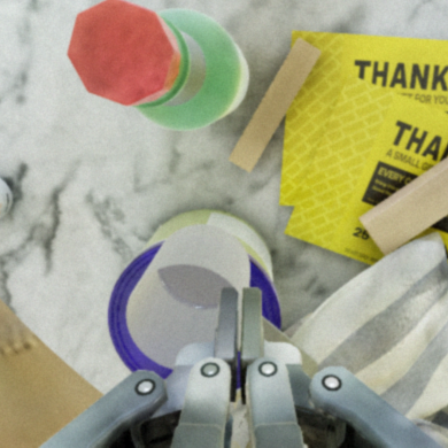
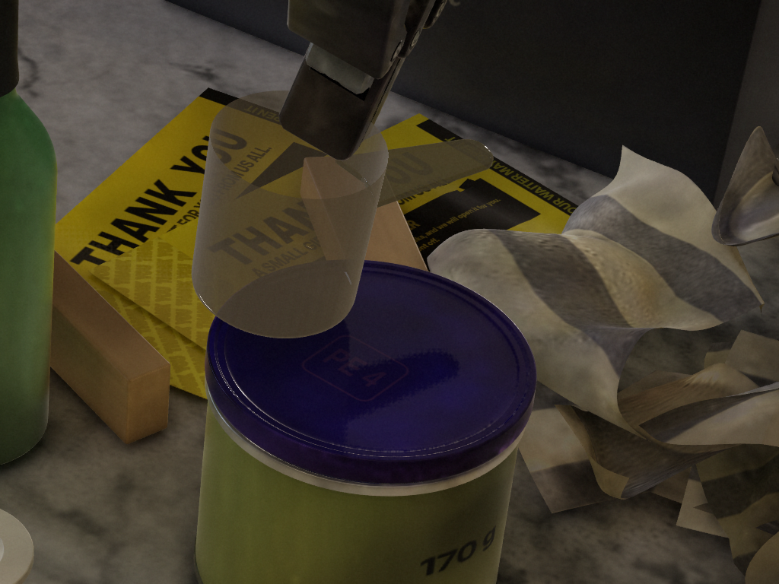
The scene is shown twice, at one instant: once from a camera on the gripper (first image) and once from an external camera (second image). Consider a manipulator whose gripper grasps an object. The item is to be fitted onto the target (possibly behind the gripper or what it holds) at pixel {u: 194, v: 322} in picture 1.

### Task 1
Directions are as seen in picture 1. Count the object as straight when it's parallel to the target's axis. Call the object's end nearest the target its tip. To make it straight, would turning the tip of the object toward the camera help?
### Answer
No
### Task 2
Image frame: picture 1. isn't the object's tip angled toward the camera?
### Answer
yes
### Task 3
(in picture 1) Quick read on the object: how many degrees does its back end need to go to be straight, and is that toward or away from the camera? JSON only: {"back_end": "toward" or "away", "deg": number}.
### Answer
{"back_end": "toward", "deg": 5}
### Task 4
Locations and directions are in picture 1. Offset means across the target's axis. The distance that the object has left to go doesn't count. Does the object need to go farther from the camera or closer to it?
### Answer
Farther from the camera, by 32 mm.
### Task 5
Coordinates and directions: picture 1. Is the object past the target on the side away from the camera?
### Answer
No
